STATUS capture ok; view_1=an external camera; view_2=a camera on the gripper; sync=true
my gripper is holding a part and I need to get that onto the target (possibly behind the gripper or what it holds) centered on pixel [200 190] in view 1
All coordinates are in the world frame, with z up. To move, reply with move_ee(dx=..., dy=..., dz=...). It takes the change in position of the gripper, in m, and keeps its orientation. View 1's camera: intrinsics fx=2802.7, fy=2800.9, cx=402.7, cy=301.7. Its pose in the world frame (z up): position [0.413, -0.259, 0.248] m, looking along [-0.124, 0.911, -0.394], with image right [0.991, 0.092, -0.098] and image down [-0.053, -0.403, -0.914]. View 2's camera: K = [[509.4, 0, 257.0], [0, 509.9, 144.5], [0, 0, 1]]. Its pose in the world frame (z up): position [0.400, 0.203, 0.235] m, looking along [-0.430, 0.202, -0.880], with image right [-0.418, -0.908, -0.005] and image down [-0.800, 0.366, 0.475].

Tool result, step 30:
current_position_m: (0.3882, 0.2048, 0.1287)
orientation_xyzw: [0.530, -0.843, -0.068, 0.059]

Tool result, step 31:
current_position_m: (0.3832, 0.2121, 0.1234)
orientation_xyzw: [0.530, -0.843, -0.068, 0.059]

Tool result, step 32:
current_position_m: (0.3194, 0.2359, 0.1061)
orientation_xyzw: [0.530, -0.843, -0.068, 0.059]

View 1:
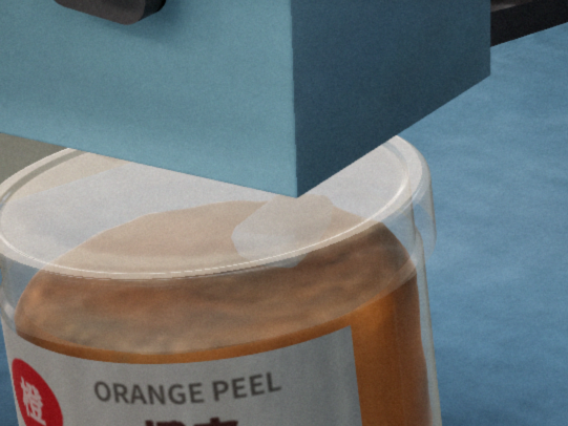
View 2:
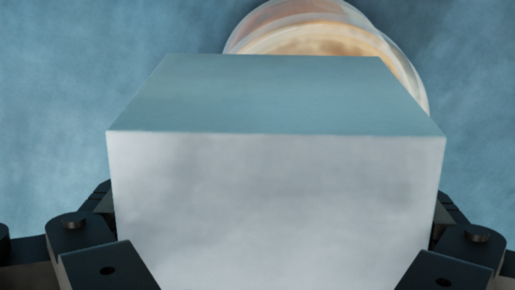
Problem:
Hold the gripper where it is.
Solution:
move_ee(dx=0.0000, dy=0.0000, dz=0.0000)
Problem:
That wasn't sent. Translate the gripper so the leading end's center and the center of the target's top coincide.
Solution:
move_ee(dx=-0.0068, dy=-0.0154, dz=-0.0115)
